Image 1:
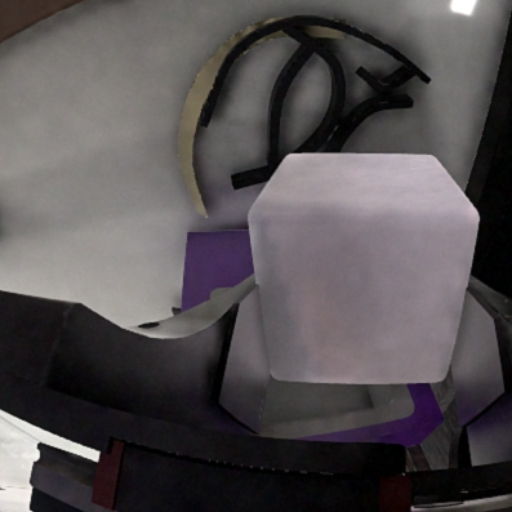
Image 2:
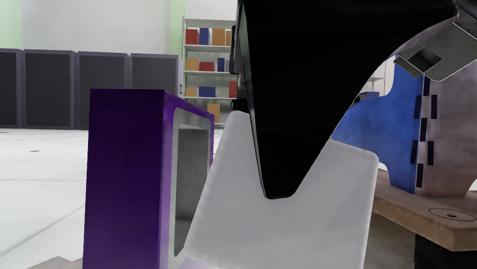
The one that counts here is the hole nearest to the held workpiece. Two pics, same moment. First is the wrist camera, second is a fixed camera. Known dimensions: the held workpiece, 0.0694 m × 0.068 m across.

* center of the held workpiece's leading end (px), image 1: (358, 331)
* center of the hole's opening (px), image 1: (303, 350)
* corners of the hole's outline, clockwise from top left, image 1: (224, 298), (355, 289), (396, 403), (234, 426)
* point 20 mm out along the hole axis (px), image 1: (306, 326)
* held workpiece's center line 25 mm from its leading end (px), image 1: (360, 286)
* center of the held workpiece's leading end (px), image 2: (210, 183)
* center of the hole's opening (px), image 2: (194, 181)
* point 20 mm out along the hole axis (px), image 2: (225, 182)
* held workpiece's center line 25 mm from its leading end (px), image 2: (253, 197)
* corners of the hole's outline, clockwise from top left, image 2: (178, 123), (208, 129), (205, 220), (173, 260)
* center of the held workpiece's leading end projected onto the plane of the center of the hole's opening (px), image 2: (183, 182)
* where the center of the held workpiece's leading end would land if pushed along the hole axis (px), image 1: (352, 349)
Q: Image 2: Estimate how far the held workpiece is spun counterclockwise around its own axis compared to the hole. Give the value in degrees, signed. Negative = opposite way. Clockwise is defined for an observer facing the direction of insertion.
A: -17
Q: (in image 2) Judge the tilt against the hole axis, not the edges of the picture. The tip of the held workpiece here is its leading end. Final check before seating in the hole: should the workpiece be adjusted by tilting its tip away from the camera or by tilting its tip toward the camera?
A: It should be adjusted by tilting its tip 7° away from the camera.
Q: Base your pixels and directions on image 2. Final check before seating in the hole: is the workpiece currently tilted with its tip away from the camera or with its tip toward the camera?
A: It is tilted with its tip 7° toward the camera.
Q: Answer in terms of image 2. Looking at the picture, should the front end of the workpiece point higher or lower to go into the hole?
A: lower
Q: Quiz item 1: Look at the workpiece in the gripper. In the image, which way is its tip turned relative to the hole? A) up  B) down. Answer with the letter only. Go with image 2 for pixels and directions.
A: A
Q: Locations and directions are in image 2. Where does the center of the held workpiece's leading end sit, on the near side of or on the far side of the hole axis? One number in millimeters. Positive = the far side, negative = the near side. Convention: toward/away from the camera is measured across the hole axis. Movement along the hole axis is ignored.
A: -23.9
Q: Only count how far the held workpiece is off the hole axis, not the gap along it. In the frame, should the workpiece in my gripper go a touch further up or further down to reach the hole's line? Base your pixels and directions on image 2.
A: up
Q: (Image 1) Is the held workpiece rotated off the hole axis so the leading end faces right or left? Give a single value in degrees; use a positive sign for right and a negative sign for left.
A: +11
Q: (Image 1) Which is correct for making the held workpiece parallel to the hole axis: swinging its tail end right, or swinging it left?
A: right
